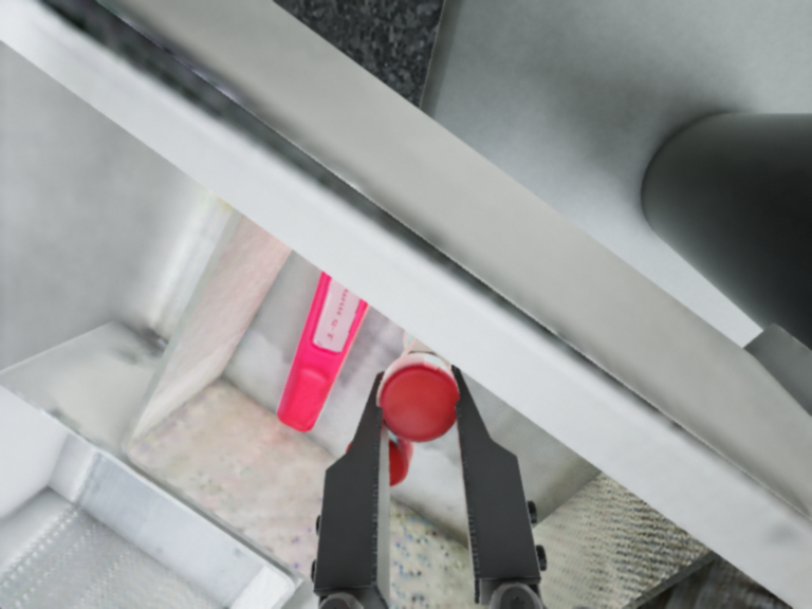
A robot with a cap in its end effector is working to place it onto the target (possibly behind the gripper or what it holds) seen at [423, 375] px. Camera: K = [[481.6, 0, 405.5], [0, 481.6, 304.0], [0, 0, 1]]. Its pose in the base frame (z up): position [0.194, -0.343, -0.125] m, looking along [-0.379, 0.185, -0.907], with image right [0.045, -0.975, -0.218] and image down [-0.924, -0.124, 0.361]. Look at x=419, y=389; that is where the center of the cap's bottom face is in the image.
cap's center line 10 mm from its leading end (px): x=418, y=400
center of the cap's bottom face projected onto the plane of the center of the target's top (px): x=424, y=376
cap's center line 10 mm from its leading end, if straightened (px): x=412, y=408

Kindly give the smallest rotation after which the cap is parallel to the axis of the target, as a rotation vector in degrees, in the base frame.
[-8, -15, 0]

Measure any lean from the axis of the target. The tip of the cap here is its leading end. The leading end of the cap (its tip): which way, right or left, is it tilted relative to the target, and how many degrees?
Left, 4°

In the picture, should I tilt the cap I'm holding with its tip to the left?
No

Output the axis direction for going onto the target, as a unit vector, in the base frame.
[0.00, 0.00, -1.00]

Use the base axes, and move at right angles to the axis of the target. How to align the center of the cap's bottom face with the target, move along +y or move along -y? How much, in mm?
+y, 0.3 mm

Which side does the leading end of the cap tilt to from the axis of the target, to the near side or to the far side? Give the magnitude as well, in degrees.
far side, 17°

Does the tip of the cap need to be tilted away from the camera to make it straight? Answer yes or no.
no

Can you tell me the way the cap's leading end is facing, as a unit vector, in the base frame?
[-0.27, 0.14, -0.95]

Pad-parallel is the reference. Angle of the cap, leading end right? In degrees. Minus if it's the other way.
0
